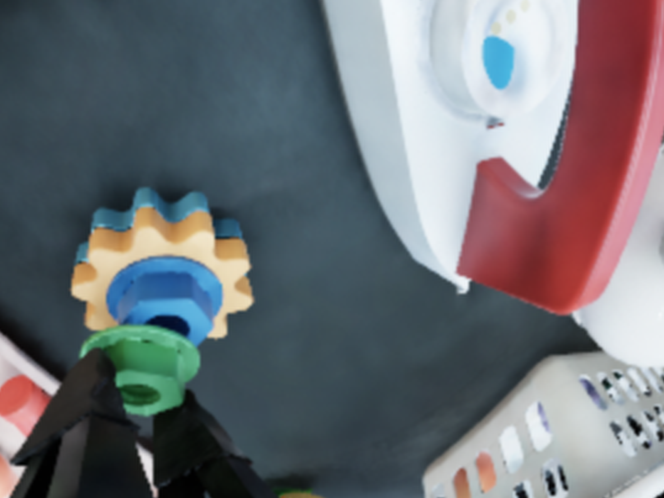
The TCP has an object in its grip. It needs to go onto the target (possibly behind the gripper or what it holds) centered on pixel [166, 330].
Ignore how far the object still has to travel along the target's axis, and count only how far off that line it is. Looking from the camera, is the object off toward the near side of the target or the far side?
Far side
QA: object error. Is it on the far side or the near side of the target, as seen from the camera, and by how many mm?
Far side, 10.5 mm
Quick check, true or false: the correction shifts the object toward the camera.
True
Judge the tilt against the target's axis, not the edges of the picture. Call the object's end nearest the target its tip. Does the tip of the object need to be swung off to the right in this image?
No.
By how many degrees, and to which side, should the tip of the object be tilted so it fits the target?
3° to the left
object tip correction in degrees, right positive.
-3
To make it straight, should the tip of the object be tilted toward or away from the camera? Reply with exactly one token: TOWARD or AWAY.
AWAY
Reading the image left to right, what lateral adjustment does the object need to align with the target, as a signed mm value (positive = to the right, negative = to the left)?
+7.3 mm
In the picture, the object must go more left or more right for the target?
More right
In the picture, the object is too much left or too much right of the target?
Too much left
